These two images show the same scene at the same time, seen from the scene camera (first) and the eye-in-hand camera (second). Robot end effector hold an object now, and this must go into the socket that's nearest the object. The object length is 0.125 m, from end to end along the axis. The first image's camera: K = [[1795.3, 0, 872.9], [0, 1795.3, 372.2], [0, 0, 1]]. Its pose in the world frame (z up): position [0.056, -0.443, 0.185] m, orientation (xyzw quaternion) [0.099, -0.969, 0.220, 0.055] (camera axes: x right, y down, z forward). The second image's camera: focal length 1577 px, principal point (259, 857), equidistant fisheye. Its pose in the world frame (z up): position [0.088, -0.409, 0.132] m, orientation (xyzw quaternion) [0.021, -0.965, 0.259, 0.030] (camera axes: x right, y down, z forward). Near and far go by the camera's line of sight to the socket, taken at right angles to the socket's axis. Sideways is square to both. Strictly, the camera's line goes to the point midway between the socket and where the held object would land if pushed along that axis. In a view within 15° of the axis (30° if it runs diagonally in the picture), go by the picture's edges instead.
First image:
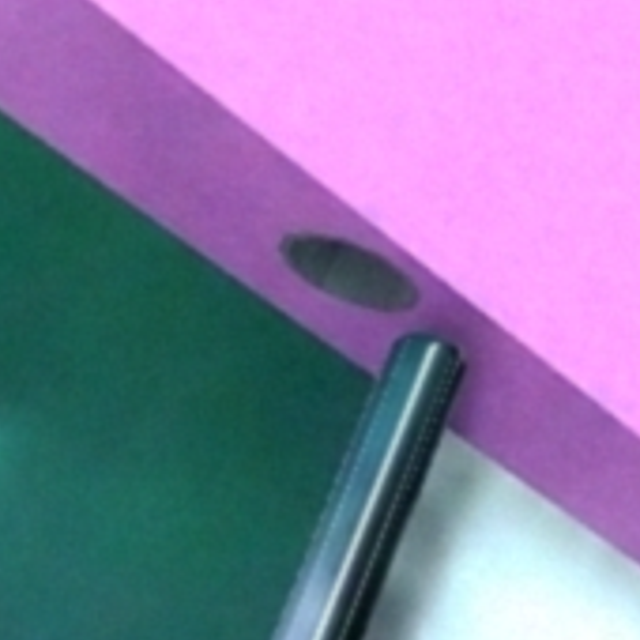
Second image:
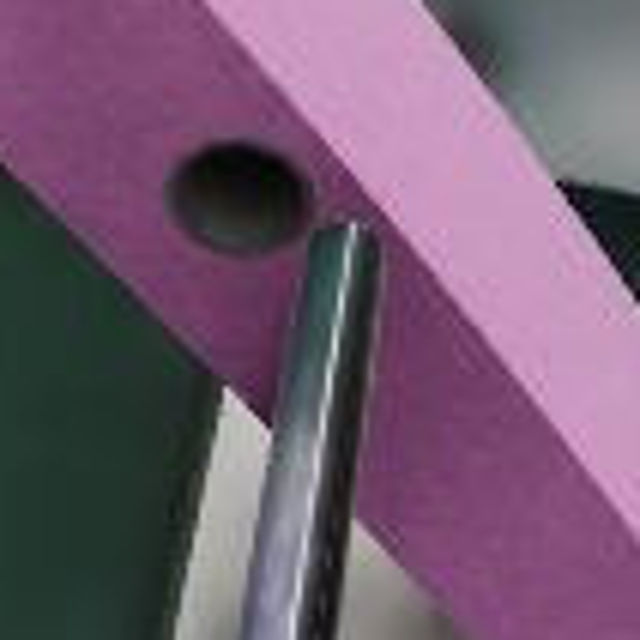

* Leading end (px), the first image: (436, 341)
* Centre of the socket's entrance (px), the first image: (349, 273)
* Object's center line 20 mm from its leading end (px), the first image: (332, 605)
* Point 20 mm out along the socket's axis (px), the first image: (237, 520)
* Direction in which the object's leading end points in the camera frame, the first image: [0.29, -0.91, 0.29]
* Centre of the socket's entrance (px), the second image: (240, 199)
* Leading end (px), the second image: (347, 239)
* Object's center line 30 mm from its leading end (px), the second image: (291, 613)
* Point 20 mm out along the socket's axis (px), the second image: (200, 388)
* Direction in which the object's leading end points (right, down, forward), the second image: [0.14, -0.92, 0.35]
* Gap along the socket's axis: 3.2 mm
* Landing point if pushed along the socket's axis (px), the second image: (350, 212)
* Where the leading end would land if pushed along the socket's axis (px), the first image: (451, 304)
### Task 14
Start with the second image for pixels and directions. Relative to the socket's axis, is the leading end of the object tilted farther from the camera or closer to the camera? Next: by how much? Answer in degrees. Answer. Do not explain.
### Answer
Closer, 9°
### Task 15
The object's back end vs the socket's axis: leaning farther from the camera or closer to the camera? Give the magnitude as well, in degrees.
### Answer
Farther, 9°
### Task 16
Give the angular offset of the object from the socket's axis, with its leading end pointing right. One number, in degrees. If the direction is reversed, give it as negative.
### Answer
0
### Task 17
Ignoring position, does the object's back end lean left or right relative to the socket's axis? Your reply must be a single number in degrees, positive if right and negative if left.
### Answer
0
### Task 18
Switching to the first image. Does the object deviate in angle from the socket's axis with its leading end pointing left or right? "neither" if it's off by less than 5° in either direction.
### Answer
neither
